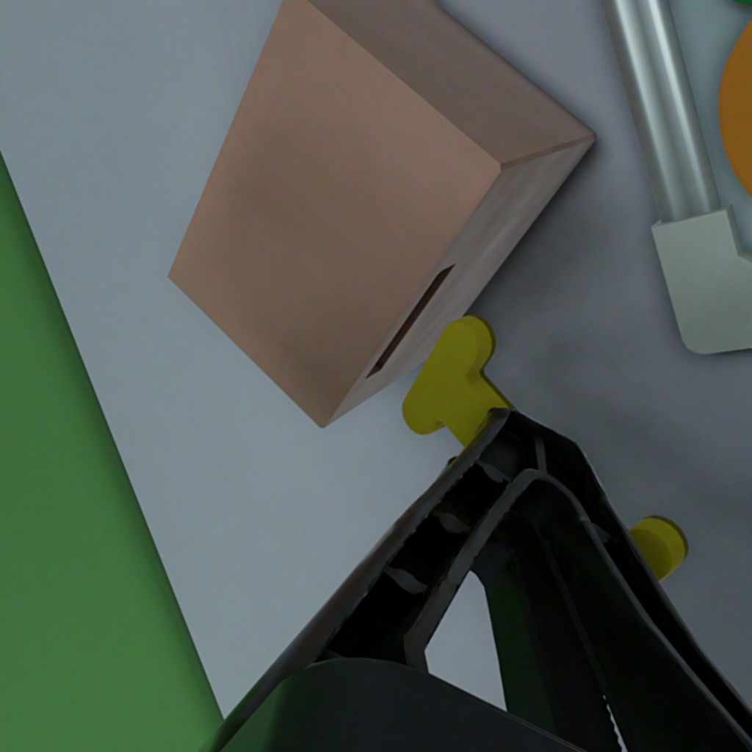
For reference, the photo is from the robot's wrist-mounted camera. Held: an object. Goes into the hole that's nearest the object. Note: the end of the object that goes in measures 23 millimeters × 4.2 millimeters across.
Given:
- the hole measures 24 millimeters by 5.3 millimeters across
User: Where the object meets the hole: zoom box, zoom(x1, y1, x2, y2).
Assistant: zoom(250, 190, 520, 460)
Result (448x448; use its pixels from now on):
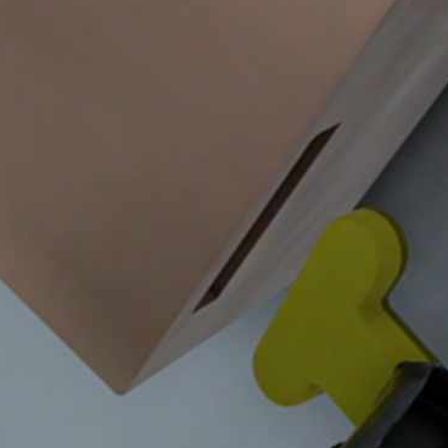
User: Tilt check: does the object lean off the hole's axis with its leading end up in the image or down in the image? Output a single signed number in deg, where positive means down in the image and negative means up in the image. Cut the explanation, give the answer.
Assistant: -5
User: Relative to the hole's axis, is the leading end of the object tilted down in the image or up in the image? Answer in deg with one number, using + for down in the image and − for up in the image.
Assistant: -5
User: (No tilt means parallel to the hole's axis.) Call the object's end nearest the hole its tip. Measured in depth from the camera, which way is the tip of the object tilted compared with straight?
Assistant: Away from the camera
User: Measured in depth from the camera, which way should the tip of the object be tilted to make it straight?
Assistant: Toward the camera
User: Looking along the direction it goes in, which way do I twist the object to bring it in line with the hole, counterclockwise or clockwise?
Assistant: Twist it 7° clockwise.
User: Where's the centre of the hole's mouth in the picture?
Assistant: [262, 223]
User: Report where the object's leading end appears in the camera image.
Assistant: [298, 281]
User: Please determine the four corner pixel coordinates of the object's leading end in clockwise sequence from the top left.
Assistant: [332, 206], [364, 195], [269, 347], [239, 360]
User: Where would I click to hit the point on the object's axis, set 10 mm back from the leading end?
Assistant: [369, 361]
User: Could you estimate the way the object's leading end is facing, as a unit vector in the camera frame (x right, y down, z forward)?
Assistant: [-0.60, -0.71, 0.36]
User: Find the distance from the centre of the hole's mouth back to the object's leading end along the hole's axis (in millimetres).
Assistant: 6
